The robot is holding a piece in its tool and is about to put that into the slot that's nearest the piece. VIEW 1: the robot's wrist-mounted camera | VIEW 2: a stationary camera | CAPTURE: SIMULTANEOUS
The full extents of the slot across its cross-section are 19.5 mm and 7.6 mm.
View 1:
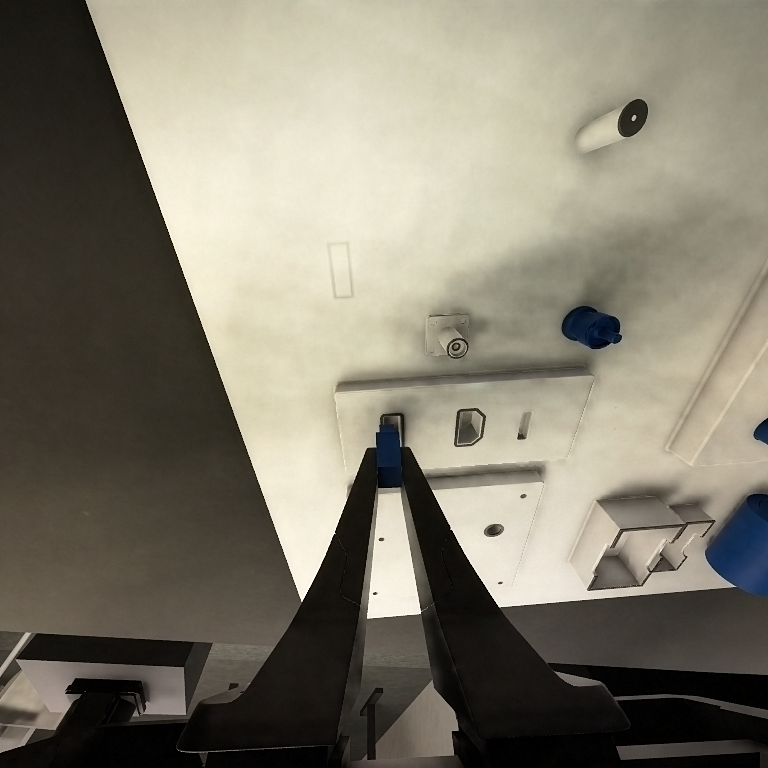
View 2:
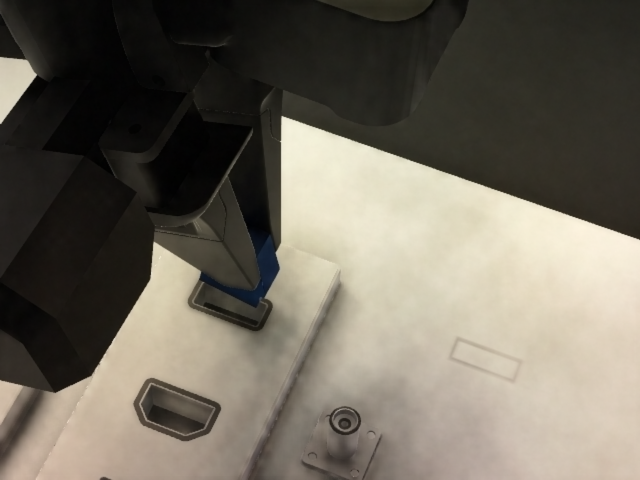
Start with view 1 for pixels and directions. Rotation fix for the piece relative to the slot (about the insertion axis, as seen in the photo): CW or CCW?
CCW

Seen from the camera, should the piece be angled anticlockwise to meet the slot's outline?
Yes

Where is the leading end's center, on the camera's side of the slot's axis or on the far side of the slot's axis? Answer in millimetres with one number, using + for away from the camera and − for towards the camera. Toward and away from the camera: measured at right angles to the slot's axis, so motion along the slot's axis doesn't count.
0.4

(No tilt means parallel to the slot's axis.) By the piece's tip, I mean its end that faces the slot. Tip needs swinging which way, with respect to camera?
Toward the camera.

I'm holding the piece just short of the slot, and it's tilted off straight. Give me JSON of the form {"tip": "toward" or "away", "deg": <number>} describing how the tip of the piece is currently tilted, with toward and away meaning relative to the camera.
{"tip": "away", "deg": 9.3}
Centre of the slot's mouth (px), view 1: x=392, y=433
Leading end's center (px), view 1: x=387, y=442
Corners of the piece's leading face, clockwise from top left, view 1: x=379, y=424, x=394, y=424, x=394, y=458, x=380, y=459
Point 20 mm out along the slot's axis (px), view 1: x=396, y=463
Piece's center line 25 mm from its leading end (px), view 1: x=389, y=476
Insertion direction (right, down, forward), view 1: [-0.05, -0.47, 0.88]
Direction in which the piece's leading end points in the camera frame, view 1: [-0.03, -0.32, 0.95]
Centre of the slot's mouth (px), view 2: x=230, y=303
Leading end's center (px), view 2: x=232, y=285
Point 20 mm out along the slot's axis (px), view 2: x=229, y=265
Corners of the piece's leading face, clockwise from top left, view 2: x=209, y=261, x=266, y=290, x=256, y=308, x=198, y=279
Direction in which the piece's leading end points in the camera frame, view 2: [-0.20, 0.51, 0.84]
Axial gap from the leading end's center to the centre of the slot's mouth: 5.2 mm
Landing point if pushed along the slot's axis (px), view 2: x=232, y=294
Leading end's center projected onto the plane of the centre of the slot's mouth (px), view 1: x=386, y=434
